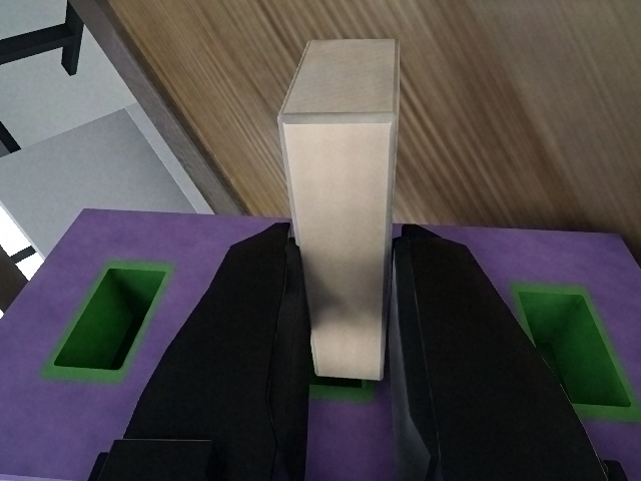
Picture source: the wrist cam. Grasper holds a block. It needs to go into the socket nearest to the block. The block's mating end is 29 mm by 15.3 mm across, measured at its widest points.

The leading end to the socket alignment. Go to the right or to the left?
Left

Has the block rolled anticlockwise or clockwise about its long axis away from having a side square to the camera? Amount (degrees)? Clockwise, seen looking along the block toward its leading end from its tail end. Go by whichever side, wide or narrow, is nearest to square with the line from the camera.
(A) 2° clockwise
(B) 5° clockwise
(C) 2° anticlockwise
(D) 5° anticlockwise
B

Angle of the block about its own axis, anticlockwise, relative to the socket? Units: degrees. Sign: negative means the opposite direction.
-2

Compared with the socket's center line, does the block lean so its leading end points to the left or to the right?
Right

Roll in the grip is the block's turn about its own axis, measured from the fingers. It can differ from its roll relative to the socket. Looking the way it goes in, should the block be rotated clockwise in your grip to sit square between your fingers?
No

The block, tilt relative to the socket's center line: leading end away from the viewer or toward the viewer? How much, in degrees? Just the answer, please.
Toward, 1°

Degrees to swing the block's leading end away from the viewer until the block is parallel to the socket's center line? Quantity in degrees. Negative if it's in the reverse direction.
1

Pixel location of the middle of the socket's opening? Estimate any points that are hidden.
(334,328)

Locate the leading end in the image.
(353,325)

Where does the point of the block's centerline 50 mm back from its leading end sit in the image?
(348,137)

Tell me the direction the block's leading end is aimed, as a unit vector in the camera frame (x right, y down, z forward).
[0.07, 0.74, 0.67]

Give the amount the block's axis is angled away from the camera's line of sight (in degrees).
37°

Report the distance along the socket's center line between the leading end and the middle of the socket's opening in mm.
1.3 mm

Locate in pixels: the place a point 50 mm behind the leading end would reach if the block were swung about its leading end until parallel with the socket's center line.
(367,141)

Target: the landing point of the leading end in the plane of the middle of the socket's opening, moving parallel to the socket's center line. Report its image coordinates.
(353,328)
